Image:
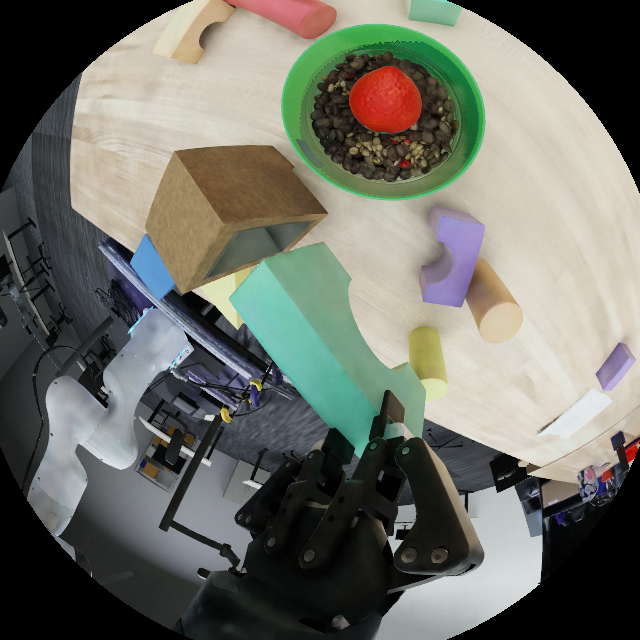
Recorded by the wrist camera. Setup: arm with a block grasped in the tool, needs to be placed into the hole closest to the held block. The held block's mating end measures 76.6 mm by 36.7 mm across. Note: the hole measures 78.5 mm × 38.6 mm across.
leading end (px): (281, 264)
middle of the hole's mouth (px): (266, 244)
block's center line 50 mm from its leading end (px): (327, 325)
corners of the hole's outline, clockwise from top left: (239, 231), (313, 221), (281, 251), (207, 277)
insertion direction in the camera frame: [-0.59, -0.80, -0.09]
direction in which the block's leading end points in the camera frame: [-0.60, -0.80, -0.10]
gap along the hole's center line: 16.4 mm
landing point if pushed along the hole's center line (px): (266, 245)
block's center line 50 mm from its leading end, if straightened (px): (326, 326)

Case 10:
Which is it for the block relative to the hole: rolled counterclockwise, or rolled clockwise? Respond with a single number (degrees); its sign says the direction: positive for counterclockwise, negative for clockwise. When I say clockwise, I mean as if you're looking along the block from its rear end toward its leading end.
-2

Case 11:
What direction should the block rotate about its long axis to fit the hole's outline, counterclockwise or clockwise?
counterclockwise

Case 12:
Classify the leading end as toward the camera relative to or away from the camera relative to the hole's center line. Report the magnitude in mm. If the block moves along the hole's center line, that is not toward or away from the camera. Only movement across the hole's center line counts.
Can't tell exactly from this view: probably between 4.0 mm toward and 5.0 mm away. I'd look again from closer, or from another side.
